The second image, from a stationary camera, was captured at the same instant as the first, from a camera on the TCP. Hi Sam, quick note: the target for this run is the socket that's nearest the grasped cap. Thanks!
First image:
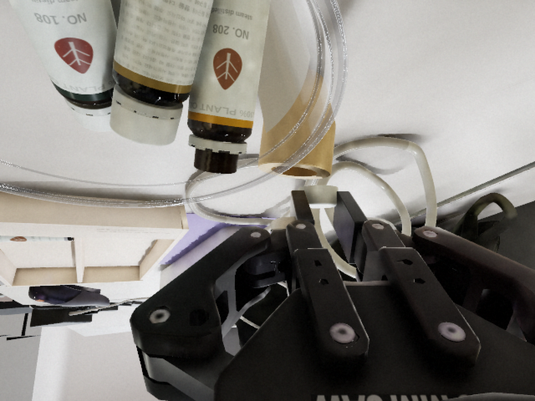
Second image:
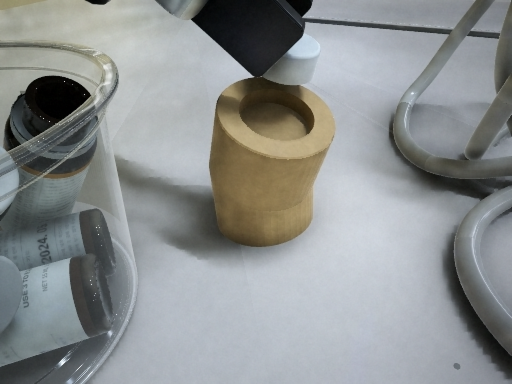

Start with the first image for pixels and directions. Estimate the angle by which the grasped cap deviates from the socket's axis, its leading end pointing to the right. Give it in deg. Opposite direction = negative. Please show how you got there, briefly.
Leading end at (318, 188)
10 mm back along its center line: (318, 206)
If it were straight, that would be at (316, 206)
The difference has a component of 2.1 px to the right
At about 1.84 px/mm, that's 2.1 / 1.84 = 1.1 mm
Its rear end leans asin(1.1 / 10) = 6° that way, so its leading end points to the left
Answer: -6
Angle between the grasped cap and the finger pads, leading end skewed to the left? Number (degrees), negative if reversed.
-1
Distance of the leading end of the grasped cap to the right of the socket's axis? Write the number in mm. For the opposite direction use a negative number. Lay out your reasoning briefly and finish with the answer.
Leading end at (318, 188), socket at (294, 171)
Gap along the axis ≈ 8.1 mm
Pushed straight in, it lands at (319, 174)
Its miss has a component of 25.6 px to the right
Scale that way ≈ 1.8 px/mm
Offset = 25.6 / 1.8 = 14.2 mm
Answer: 14.2
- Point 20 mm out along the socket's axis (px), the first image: (290, 206)
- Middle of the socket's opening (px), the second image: (277, 113)
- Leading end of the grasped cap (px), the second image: (282, 68)
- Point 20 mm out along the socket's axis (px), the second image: (290, 62)
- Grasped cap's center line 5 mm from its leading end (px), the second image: (286, 55)
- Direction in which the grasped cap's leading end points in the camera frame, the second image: [-0.17, 0.71, 0.69]
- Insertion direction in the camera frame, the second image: [-0.17, 0.62, 0.76]
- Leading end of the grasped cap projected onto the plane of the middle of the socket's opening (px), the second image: (277, 87)
